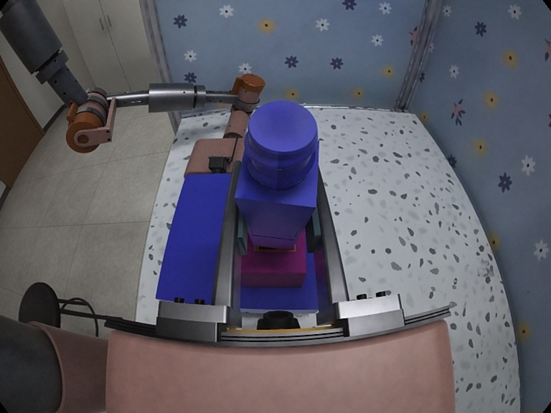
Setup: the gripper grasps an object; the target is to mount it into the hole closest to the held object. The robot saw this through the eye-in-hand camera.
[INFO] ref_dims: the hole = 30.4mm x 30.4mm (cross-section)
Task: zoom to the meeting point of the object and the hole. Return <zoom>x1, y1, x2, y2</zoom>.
<zoom>180, 90, 370, 280</zoom>
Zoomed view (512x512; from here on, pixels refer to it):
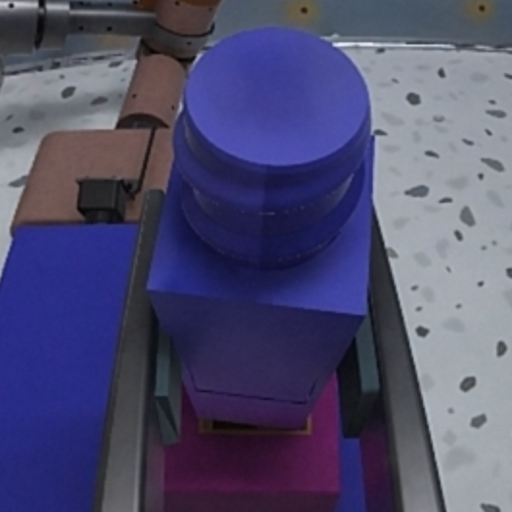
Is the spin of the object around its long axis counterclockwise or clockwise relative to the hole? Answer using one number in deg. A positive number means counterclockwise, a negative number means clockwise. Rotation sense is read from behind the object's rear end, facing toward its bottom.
-6
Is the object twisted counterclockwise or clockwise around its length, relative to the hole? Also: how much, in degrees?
6° clockwise
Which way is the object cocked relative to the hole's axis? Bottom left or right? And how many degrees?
2° left
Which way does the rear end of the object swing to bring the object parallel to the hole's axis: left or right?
left
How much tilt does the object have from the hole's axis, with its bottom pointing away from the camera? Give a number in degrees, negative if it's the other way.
14
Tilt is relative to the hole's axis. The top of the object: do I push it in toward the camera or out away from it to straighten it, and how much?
Out away from the camera, 14 degrees
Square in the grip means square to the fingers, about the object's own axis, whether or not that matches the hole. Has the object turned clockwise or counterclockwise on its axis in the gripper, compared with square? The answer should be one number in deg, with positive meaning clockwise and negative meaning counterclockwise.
8
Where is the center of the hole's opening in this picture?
[255, 383]
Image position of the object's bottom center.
[255, 374]
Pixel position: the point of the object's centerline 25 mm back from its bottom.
[257, 350]
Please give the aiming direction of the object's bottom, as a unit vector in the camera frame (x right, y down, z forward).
[-0.02, 0.33, 0.94]
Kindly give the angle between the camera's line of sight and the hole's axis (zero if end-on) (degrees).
27
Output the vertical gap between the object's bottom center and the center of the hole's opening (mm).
6.2
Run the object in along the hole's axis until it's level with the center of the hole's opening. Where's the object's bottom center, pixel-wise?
[255, 384]
